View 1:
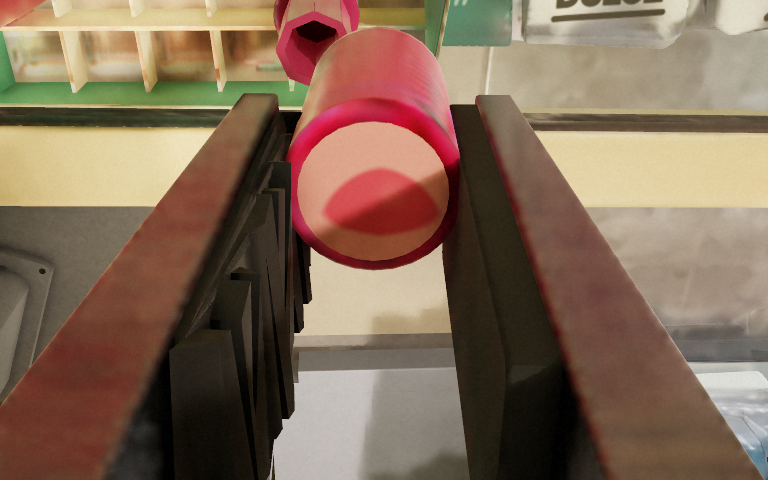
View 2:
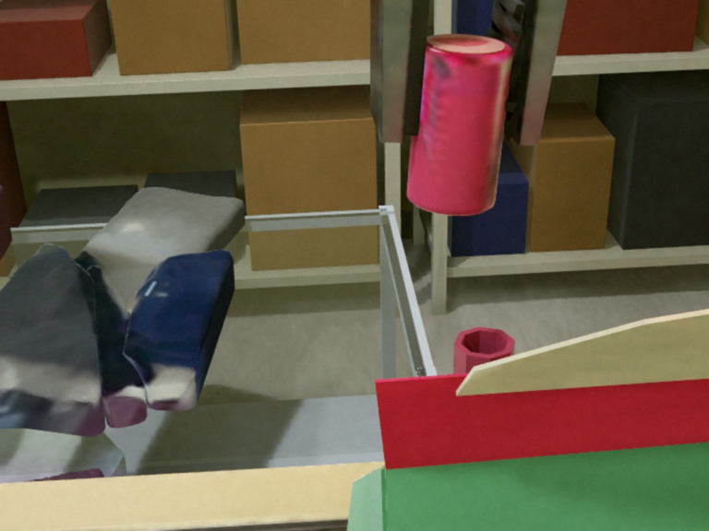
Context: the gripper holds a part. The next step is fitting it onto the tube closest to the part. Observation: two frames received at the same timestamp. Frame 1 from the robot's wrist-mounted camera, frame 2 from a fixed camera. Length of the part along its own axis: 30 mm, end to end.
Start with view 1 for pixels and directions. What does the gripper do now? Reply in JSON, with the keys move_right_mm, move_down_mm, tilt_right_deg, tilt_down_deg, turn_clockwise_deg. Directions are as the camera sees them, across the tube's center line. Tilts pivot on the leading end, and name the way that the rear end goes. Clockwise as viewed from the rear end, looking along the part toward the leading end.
{"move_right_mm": -8.4, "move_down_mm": 2.9, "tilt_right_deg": 4, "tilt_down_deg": 0, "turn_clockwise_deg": 0}
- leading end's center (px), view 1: [378, 94]
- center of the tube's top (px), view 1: [315, 50]
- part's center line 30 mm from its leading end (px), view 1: [373, 193]
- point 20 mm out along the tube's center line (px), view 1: [313, 84]
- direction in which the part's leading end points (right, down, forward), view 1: [0.01, -0.47, 0.88]
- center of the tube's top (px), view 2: [484, 342]
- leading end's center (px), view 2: [450, 199]
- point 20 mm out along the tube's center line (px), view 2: [487, 257]
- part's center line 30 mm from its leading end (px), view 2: [466, 44]
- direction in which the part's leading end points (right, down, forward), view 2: [-0.05, 0.89, 0.44]
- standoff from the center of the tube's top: 34.6 mm
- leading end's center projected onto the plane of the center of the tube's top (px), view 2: [447, 352]
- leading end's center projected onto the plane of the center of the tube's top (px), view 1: [365, 32]
